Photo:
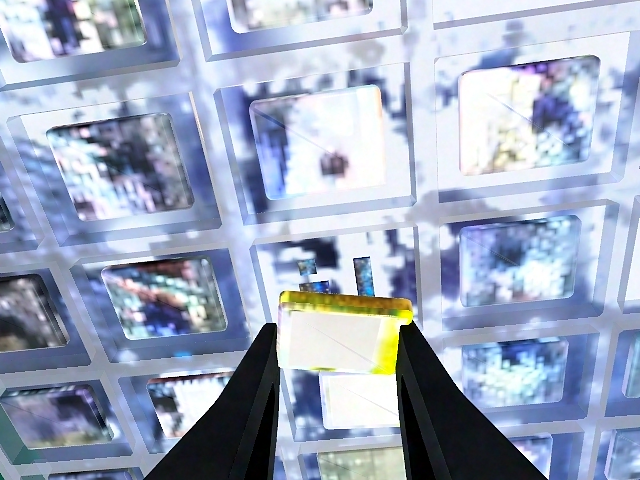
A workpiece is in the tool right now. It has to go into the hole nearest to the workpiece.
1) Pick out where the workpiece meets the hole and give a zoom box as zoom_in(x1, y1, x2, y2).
zoom_in(200, 150, 530, 480)
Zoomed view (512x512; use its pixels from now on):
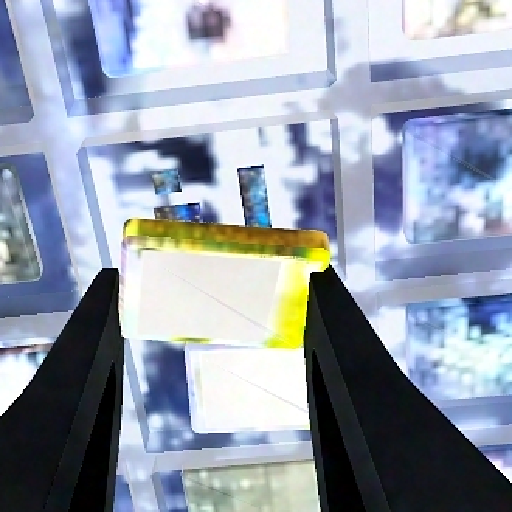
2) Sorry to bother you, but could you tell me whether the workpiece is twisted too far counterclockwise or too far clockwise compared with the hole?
Clockwise
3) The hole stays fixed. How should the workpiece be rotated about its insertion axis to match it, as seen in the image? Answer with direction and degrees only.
counterclockwise 13 degrees
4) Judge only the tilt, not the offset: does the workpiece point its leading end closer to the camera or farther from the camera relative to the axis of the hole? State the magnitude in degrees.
13° closer
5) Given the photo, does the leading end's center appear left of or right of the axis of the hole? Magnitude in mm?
0 mm
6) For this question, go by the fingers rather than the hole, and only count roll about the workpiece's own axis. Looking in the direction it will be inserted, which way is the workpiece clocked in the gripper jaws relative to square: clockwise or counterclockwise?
Clockwise
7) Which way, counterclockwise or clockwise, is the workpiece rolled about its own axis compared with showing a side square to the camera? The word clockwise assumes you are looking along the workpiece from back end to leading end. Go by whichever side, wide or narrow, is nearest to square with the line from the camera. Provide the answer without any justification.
clockwise
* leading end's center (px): (218, 274)
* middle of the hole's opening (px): (217, 219)
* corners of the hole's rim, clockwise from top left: (74, 147), (338, 117), (347, 284), (111, 307)
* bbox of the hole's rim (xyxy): [74, 117, 347, 307]
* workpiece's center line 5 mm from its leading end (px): (218, 298)
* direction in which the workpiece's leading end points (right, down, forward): [0.02, -0.66, 0.75]
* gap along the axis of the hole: 16 mm
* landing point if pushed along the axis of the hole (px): (216, 218)
